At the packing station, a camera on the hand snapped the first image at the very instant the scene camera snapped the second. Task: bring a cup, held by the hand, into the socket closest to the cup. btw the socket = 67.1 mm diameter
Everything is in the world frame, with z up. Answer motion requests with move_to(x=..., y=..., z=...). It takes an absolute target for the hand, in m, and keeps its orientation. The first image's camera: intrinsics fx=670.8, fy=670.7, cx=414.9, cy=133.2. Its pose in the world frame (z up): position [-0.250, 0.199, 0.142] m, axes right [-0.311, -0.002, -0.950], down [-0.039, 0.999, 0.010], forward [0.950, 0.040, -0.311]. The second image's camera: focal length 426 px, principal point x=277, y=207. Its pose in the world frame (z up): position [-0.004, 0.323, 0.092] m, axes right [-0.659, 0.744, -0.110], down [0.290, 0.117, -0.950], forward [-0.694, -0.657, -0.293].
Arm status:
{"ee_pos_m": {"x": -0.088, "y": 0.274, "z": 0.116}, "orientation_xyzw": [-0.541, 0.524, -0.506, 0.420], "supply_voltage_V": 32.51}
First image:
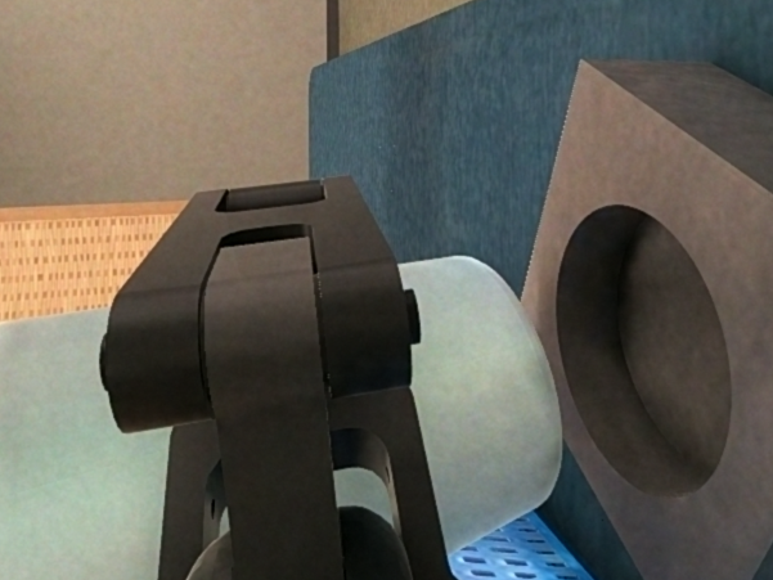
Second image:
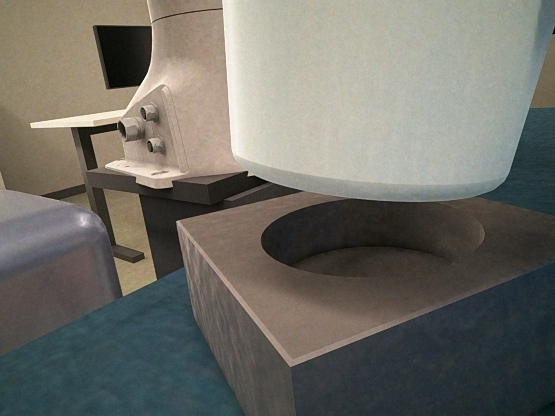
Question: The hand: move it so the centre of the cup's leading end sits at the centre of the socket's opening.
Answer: move_to(x=-0.109, y=0.262, z=0.091)
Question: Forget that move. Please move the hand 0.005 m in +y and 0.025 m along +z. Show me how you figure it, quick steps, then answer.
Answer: Now at {"x": -0.088, "y": 0.274, "z": 0.116}
Move by {"x": 0.000, "y": 0.005, "z": 0.025}
x: -0.088 + 0.000 = -0.088
y: 0.274 + 0.005 = 0.279
z: 0.116 + 0.025 = 0.141
=> move_to(x=-0.088, y=0.279, z=0.141)
